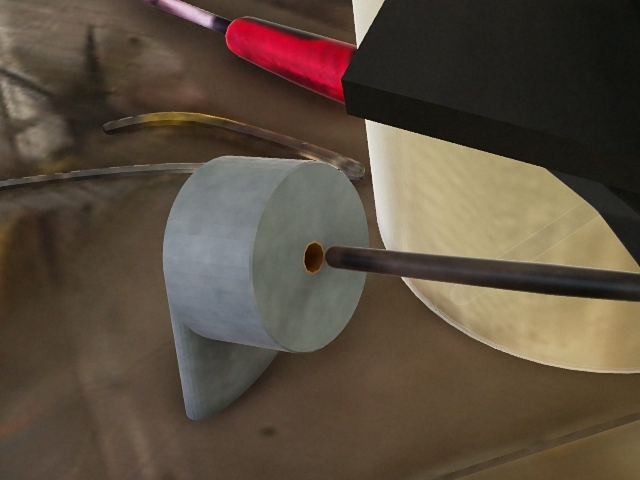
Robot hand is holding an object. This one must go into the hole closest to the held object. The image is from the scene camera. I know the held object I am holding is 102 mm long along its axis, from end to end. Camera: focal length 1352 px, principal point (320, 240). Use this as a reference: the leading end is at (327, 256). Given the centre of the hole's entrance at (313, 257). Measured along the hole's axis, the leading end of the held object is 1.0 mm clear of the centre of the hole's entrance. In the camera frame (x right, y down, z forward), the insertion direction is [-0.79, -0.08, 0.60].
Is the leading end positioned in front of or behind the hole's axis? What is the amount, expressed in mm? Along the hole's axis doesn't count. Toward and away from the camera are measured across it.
Behind, 3.3 mm

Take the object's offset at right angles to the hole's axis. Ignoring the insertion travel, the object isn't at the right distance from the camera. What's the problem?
It's too far from the camera.
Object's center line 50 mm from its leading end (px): (531, 275)
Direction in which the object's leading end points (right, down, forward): [-0.78, -0.07, 0.62]

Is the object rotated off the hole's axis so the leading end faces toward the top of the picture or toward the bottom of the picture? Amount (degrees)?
Down, 1°

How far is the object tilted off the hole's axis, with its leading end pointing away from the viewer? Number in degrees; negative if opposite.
1

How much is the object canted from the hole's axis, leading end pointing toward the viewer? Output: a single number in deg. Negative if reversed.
-1
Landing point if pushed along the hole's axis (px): (323, 255)
